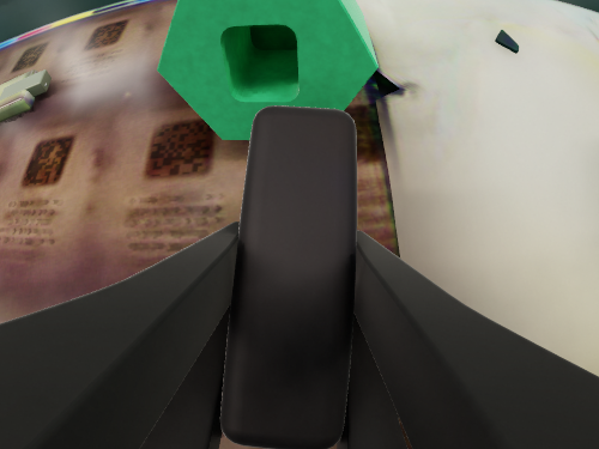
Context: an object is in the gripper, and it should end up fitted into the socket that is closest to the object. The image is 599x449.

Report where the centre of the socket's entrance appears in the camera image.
x=260, y=65
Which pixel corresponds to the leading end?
x=304, y=129
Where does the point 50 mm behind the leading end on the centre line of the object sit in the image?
x=284, y=393
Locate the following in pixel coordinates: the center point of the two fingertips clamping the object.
x=295, y=254
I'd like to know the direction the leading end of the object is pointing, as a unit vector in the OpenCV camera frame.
[0.08, -0.92, 0.38]
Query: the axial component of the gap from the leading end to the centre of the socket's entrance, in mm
25.0 mm
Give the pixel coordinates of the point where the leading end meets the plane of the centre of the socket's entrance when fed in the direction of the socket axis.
x=309, y=70
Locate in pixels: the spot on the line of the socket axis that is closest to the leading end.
x=241, y=123
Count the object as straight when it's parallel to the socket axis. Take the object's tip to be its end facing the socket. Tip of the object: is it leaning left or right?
Left.
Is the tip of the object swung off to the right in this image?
No.
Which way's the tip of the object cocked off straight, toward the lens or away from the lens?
Toward
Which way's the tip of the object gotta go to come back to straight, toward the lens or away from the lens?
Away
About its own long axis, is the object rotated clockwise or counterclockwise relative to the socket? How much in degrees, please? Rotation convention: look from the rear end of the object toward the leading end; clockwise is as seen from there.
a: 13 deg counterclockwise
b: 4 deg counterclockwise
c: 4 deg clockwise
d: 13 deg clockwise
c
